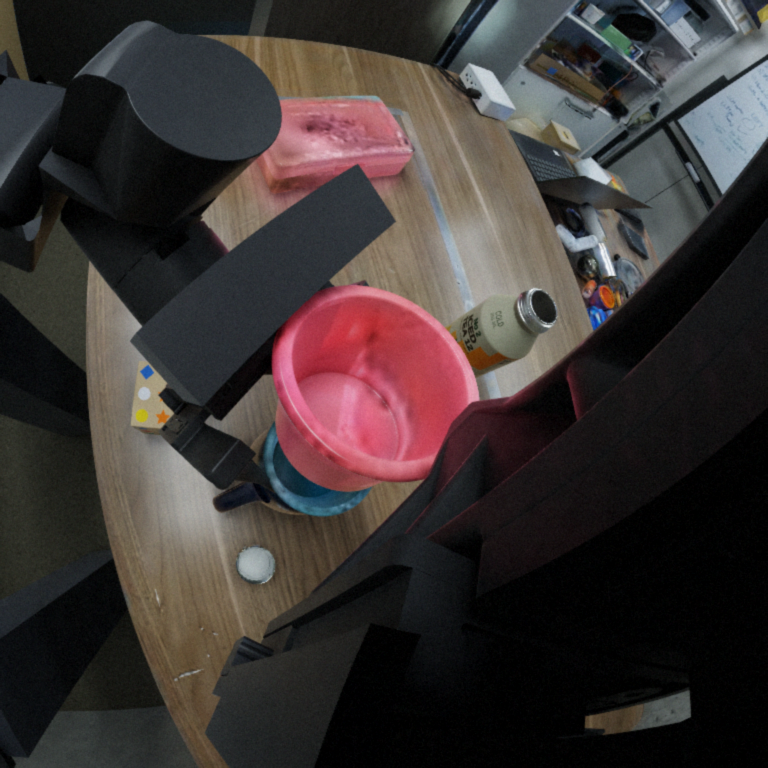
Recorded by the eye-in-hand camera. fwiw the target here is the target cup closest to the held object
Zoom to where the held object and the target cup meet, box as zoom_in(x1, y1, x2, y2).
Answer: zoom_in(160, 290, 450, 580)
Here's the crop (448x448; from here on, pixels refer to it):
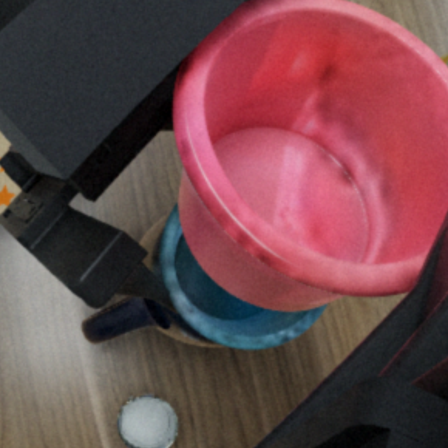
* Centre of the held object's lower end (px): (277, 214)
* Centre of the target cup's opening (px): (253, 257)
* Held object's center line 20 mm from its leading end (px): (305, 180)
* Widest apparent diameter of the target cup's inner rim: 158 px
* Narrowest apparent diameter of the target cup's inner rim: 150 px
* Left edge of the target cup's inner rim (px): (173, 253)
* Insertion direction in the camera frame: [-0.38, 0.23, 0.90]
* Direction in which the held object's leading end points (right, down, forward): [-0.41, 0.49, 0.77]

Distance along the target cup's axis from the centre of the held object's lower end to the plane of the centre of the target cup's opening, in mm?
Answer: Can't tell exactly when looking along the axis: probably 75 to 101 mm. A side view would settle it.
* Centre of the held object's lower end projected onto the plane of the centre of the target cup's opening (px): (214, 242)

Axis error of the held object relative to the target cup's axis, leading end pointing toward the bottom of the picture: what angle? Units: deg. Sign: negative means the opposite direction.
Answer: 17

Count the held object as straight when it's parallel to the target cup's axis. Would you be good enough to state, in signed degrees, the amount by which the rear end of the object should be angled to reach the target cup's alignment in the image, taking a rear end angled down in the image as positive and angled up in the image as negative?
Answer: +17°

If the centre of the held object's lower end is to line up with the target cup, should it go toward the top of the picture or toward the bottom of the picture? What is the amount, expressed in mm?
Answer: 5.3 mm down

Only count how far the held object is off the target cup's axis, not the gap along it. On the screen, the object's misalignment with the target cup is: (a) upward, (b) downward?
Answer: (a) upward

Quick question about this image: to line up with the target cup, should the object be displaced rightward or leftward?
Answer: It should be displaced rightward.

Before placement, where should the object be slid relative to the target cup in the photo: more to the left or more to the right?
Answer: It should be slid more to the right.

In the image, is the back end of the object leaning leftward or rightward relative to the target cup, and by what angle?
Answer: Rightward, 3°

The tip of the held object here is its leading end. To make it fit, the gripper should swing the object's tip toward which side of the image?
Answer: Right
